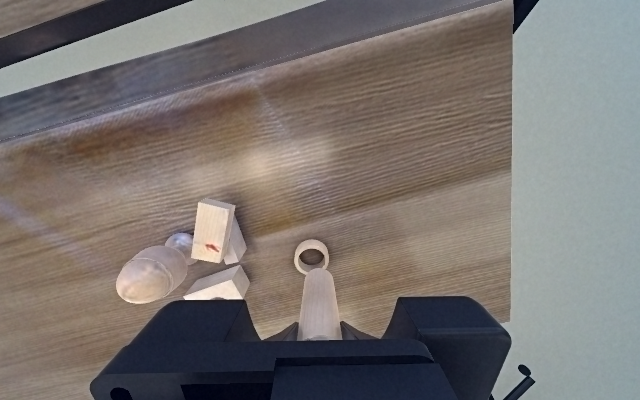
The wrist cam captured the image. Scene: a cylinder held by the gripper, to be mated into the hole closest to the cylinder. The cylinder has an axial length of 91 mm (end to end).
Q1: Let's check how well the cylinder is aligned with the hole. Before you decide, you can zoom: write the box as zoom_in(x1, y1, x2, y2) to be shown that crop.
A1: zoom_in(220, 210, 410, 400)
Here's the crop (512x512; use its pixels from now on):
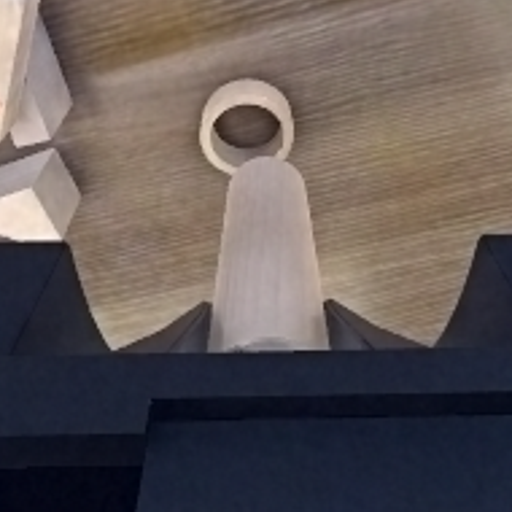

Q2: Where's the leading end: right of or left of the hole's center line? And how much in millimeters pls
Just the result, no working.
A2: right, 7.6 mm

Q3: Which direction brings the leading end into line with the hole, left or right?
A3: left

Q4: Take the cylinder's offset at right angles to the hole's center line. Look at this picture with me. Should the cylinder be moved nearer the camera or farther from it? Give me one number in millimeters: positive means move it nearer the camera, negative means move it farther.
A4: +4.3 mm

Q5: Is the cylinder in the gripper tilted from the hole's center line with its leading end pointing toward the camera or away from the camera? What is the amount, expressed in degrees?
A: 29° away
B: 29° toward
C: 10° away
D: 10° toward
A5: C

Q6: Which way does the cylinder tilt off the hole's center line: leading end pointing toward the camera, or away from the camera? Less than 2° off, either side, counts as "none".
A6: away
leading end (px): (266, 193)
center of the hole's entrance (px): (247, 136)
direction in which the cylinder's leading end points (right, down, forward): [-0.01, -0.10, 1.00]
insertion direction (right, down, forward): [-0.04, -0.27, 0.96]
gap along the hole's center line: 32.9 mm
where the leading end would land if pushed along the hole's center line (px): (264, 144)
